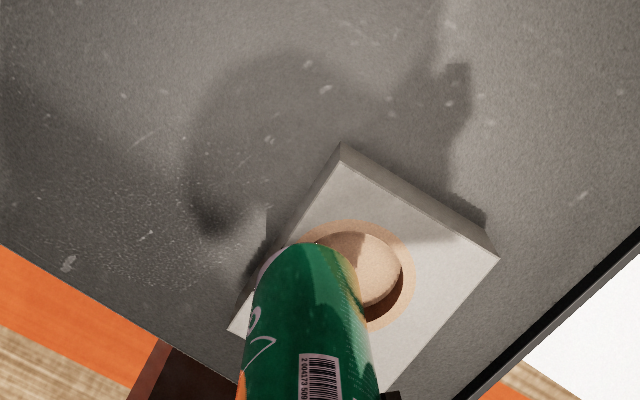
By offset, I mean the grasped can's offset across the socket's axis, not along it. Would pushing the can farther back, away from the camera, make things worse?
Yes
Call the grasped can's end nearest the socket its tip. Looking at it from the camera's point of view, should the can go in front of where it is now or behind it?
front
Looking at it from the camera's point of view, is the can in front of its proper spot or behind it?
behind
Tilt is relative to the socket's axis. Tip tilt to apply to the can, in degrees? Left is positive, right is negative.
-4°
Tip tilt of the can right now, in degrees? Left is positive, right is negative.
+4°
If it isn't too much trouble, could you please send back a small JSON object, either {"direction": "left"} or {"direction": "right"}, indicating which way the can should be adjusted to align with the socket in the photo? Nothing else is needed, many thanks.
{"direction": "right"}
